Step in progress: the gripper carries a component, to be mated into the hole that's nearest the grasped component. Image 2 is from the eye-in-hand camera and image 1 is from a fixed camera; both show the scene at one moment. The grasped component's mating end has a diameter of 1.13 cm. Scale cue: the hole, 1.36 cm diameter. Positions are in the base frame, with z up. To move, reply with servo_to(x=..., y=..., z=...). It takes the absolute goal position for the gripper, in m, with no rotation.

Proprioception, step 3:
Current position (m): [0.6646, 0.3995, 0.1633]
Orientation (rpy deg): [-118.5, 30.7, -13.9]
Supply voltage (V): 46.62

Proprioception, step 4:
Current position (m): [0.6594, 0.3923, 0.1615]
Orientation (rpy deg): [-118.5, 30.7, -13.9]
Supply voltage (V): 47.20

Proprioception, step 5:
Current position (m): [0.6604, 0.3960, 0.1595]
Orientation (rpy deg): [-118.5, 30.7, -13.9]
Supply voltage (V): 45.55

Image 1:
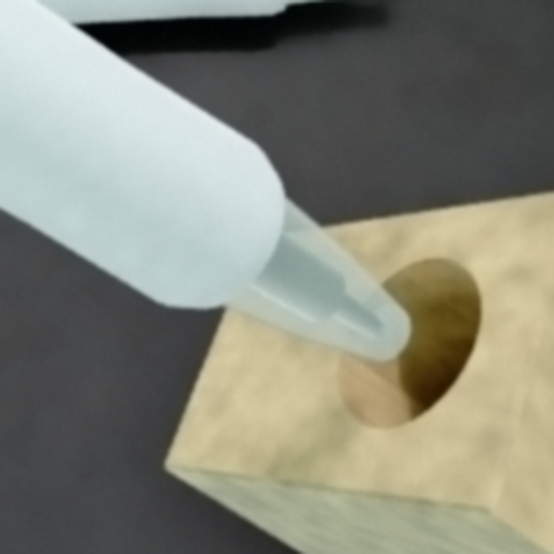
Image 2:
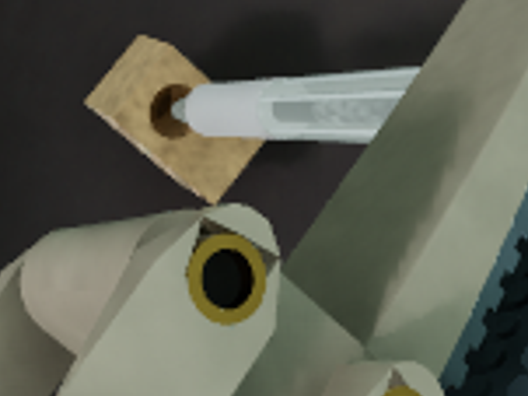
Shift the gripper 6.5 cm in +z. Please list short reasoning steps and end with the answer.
Now at [0.6604, 0.3960, 0.1595]
Move by [0.0000, 0.0000, 0.0650]
x: 0.6604 + 0.0000 = 0.6604
y: 0.3960 + 0.0000 = 0.3960
z: 0.1595 + 0.0650 = 0.2245
So: servo_to(x=0.6604, y=0.3960, z=0.2245)
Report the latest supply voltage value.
45.55 V
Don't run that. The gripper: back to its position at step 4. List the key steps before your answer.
Now at [0.6604, 0.3960, 0.1595]
Move by [-0.0010, -0.0037, 0.0020]
x: 0.6604 - 0.0010 = 0.6594
y: 0.3960 - 0.0037 = 0.3923
z: 0.1595 + 0.0020 = 0.1615
So: servo_to(x=0.6594, y=0.3923, z=0.1615)
